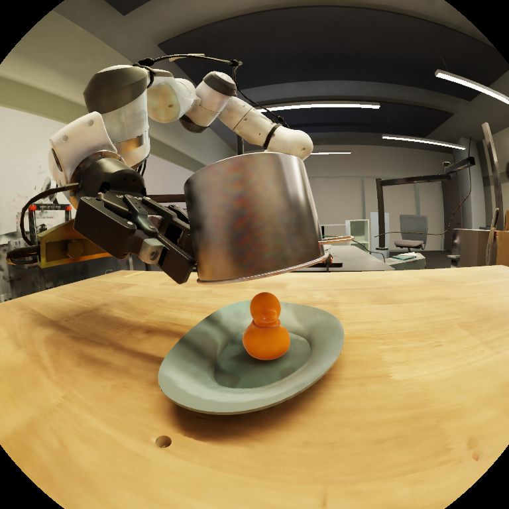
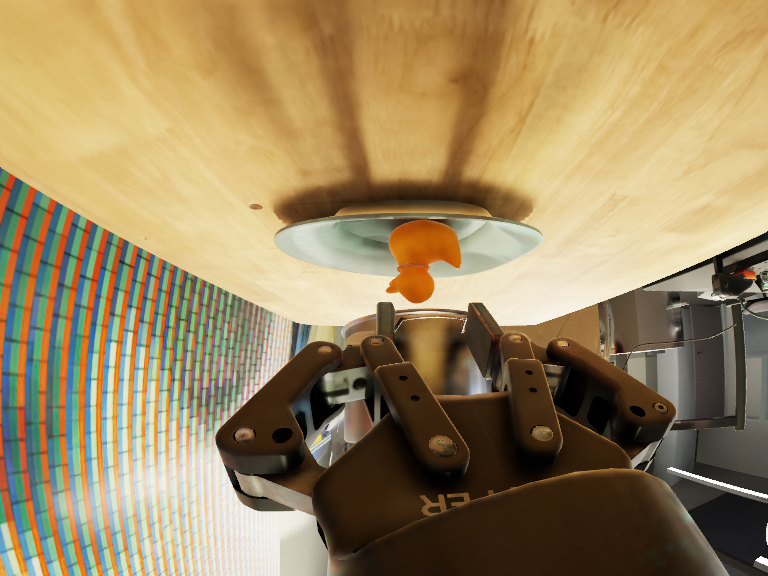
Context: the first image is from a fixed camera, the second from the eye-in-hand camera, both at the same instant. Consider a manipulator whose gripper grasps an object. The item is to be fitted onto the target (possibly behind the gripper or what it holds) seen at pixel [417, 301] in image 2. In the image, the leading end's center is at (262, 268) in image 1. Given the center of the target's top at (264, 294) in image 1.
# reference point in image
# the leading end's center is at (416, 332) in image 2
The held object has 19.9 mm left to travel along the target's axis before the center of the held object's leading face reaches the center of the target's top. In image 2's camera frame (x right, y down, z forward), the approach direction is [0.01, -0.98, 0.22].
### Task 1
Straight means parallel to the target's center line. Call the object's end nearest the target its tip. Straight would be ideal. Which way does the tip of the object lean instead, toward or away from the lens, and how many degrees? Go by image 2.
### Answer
Away from the lens, 10°
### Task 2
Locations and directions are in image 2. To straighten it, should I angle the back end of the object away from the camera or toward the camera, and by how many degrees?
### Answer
Away from the camera, 10 degrees
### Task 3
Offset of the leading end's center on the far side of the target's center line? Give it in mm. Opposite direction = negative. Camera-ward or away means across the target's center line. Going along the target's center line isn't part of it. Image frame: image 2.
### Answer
-0.5
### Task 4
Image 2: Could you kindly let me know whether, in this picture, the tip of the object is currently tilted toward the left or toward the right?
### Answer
The tip is tilted toward the left.
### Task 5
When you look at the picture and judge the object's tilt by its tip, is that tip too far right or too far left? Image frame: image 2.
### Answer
The tip is too far left.
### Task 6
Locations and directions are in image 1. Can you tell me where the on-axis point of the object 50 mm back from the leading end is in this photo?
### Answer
(248, 201)
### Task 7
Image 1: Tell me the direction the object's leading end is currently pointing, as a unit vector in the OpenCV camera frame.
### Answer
[0.20, 0.98, 0.04]
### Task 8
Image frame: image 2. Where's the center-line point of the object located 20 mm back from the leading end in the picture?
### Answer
(417, 362)
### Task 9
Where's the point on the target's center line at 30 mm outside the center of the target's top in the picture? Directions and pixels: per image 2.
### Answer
(417, 347)
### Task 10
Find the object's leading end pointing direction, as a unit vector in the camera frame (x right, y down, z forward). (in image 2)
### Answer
[-0.01, -0.92, 0.38]
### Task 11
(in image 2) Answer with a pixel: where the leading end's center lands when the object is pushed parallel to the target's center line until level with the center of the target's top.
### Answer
(416, 301)
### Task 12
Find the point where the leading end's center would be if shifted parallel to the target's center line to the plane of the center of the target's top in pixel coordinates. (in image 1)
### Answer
(263, 294)
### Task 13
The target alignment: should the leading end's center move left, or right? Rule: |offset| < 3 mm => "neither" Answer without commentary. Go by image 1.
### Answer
neither
